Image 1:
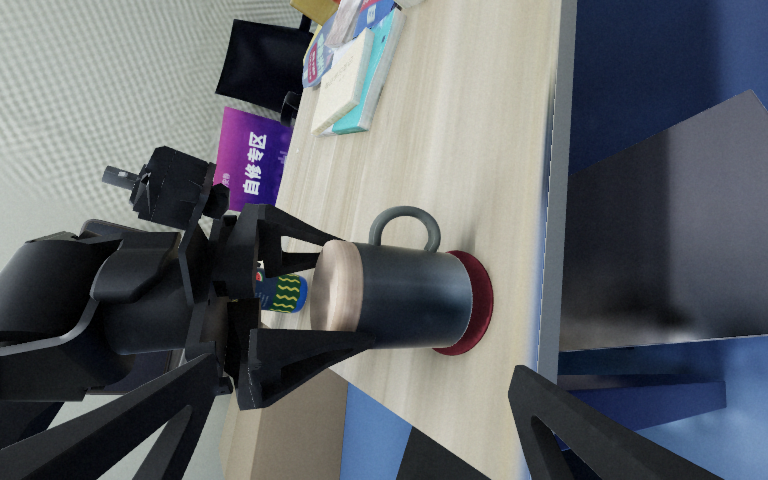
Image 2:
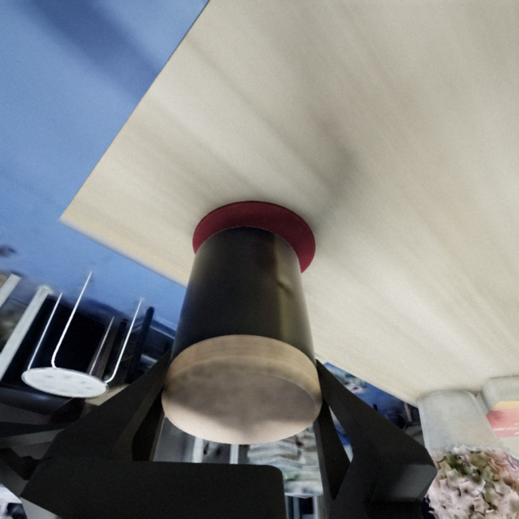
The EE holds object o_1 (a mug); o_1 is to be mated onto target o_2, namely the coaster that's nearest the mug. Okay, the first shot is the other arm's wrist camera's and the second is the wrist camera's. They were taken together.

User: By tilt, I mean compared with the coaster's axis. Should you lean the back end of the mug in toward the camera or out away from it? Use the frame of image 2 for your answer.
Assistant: away
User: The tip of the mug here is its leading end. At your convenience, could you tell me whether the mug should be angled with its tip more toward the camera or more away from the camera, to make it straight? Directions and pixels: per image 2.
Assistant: Toward
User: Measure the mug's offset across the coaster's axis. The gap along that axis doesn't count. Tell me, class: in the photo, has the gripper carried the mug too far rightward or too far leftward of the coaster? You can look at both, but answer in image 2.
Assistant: It has carried it too far leftward.
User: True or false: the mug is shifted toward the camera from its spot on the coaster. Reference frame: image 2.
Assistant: False
